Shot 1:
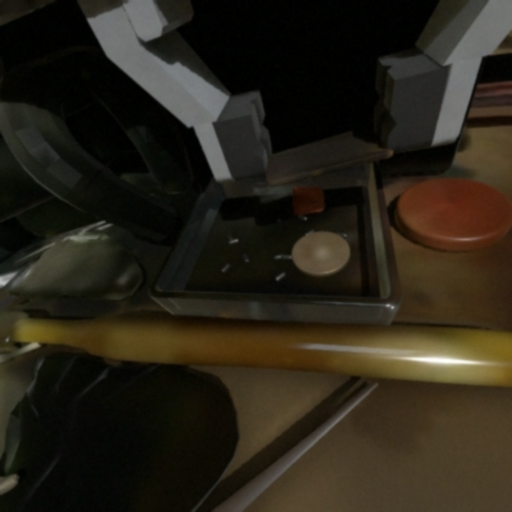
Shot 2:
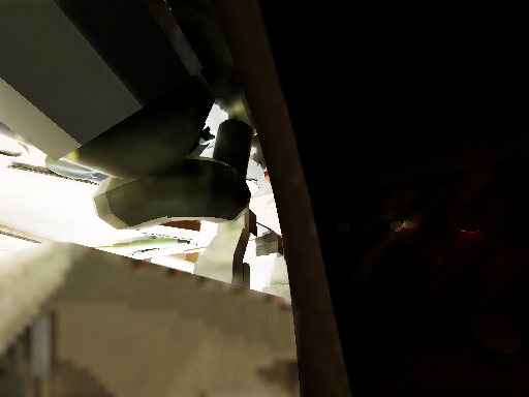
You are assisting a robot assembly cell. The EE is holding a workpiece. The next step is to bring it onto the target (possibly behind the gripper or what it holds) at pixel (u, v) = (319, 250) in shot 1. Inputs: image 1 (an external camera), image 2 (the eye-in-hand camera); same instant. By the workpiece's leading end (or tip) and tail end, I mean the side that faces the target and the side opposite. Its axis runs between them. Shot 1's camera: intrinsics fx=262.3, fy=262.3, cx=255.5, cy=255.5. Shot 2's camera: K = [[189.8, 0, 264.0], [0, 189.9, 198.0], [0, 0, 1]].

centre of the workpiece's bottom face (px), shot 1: [321, 160]
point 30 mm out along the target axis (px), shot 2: [244, 223]
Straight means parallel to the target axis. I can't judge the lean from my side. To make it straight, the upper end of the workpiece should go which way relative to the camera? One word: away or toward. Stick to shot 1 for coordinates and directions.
toward
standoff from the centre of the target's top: 32.0 mm
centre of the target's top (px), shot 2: [245, 188]
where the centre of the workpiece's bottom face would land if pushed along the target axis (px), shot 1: [327, 242]
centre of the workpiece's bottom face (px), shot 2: [250, 226]
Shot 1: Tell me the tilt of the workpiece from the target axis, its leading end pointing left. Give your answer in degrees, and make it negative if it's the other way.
-0.4
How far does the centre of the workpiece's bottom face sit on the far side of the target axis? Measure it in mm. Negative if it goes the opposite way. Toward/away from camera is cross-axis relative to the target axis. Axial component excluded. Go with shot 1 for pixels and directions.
3.4
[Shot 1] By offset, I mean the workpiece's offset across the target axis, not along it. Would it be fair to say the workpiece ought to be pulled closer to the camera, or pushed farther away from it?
pulled
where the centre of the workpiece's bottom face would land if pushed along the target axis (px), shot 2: [250, 189]
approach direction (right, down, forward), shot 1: [0.25, 0.65, 0.72]
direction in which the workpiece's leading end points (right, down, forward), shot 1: [0.25, 0.67, 0.69]
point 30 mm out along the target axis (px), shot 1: [311, 176]
